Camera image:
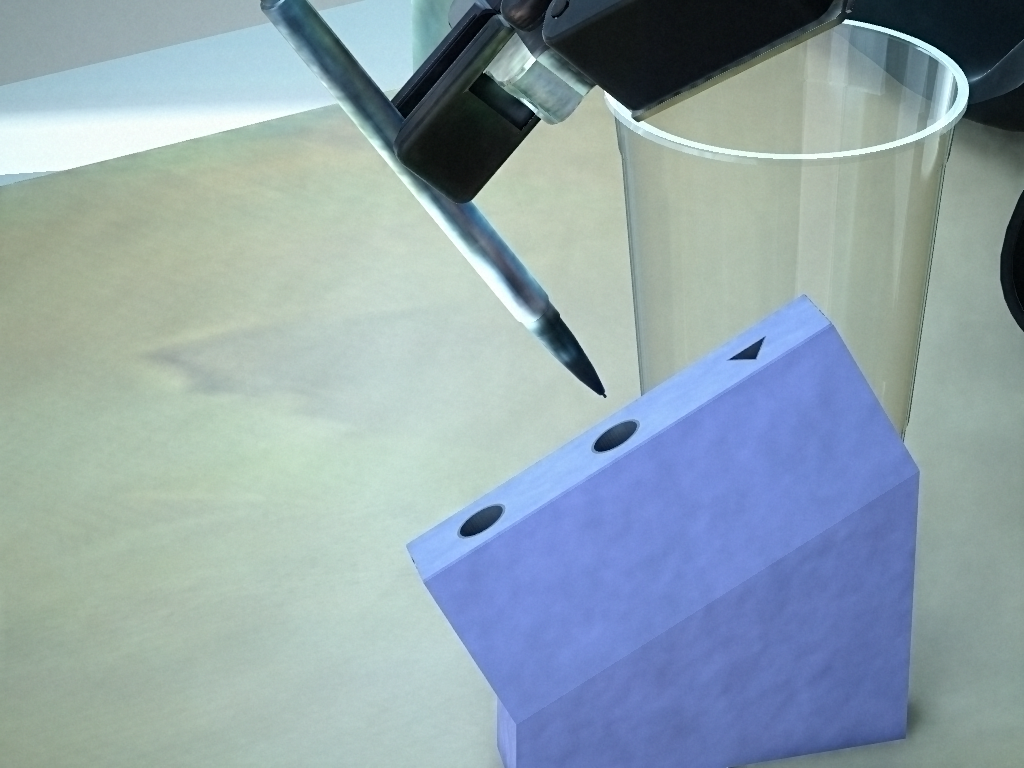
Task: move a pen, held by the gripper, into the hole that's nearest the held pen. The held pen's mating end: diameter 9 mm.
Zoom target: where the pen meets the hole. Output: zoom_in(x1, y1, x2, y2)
zoom_in(480, 240, 730, 490)
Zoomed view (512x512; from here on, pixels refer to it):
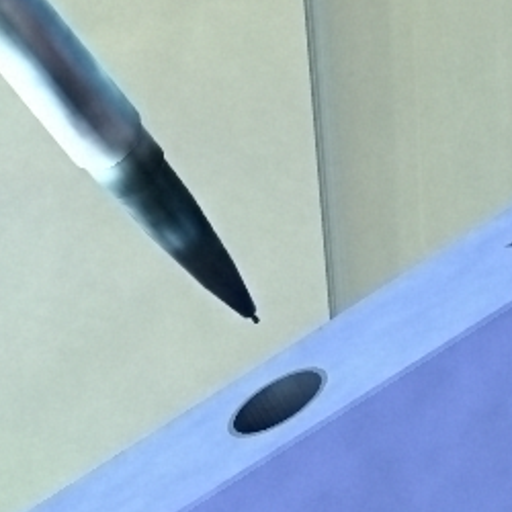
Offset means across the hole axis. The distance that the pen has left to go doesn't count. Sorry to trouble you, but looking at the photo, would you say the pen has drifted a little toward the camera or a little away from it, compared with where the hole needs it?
toward
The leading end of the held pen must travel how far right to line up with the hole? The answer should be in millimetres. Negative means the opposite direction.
-2.8
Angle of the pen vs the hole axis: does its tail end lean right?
no
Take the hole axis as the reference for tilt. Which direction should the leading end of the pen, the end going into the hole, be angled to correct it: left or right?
left
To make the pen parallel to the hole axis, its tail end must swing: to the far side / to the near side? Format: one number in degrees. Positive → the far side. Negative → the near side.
13
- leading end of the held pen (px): [257, 321]
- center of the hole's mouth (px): [277, 402]
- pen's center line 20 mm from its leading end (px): [159, 201]
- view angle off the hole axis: 68°
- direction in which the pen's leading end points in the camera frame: [0.54, 0.65, 0.54]
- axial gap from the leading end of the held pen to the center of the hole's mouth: 10.5 mm
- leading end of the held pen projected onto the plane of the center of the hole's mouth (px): [304, 397]
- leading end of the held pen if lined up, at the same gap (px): [230, 326]
